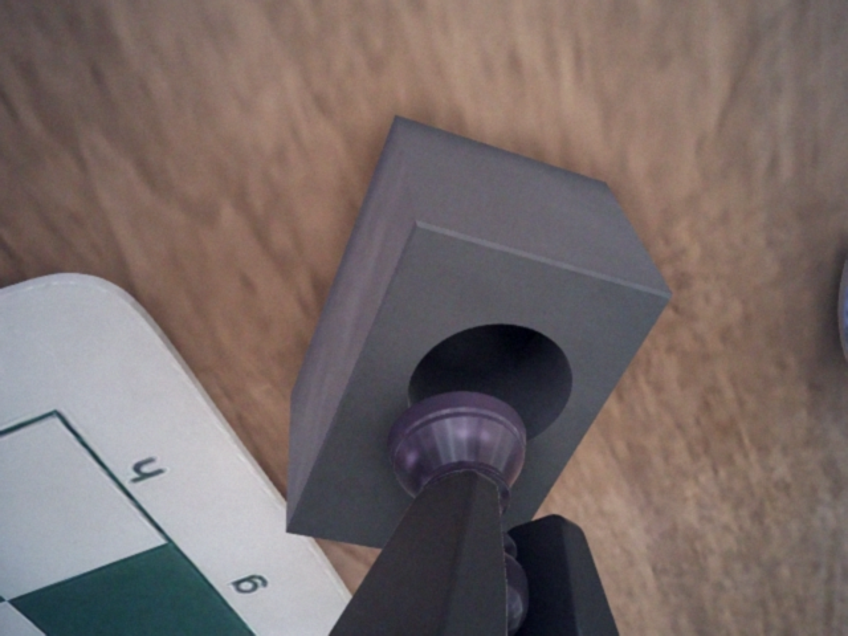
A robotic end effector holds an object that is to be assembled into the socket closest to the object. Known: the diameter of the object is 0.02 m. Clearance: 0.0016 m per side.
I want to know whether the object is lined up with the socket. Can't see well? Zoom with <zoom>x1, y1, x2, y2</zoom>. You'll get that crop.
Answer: <zoom>220, 176, 680, 636</zoom>
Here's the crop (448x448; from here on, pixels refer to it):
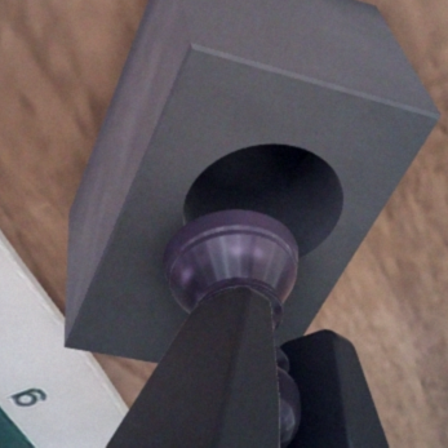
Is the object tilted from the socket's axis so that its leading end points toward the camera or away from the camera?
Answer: Toward
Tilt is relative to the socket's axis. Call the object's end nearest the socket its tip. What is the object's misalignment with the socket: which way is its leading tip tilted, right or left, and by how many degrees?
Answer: Right, 2.1 degrees
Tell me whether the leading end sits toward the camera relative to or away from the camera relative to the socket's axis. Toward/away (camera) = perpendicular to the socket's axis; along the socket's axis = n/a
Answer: Away
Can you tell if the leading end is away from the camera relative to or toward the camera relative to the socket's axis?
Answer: Away
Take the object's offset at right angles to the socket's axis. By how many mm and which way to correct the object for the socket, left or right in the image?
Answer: 6.2 mm right
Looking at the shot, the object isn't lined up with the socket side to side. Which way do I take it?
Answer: Right
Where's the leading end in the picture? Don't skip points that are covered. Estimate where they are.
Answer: (230, 258)
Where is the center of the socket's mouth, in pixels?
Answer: (263, 209)
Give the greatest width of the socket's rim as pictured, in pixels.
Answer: 162 px
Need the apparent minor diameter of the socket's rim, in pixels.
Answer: 122 px
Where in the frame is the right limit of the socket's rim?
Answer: (343, 192)
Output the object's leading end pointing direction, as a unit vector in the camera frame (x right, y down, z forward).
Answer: [-0.07, -0.61, 0.79]
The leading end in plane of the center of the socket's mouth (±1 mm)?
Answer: Yes
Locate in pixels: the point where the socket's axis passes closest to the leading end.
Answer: (264, 213)
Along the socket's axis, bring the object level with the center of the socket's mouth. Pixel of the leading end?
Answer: (229, 255)
